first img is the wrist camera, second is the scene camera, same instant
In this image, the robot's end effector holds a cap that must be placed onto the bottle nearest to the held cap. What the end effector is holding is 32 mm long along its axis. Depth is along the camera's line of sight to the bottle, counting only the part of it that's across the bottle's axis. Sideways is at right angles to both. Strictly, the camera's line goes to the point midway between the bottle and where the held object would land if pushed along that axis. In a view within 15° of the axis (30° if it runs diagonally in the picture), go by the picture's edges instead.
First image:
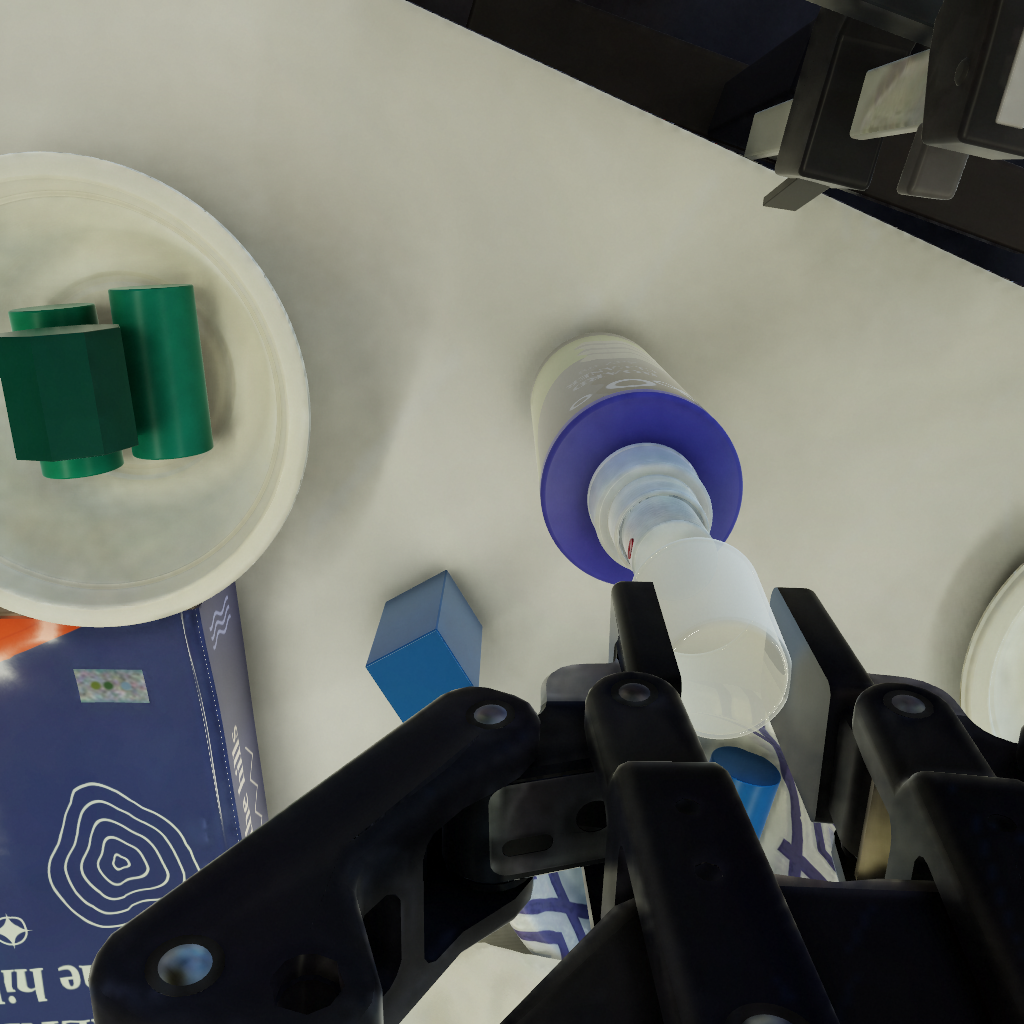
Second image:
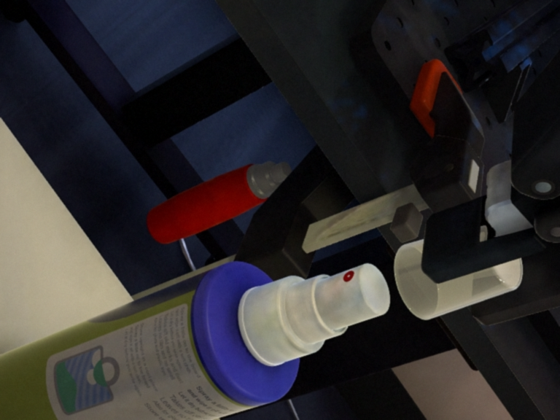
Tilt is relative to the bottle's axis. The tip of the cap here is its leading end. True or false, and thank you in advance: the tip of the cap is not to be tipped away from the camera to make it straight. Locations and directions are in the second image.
True
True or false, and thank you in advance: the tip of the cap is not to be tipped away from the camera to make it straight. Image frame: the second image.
True
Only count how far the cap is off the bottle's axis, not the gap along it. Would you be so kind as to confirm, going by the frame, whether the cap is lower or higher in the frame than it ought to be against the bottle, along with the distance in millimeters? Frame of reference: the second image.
Lower, 2.2 mm
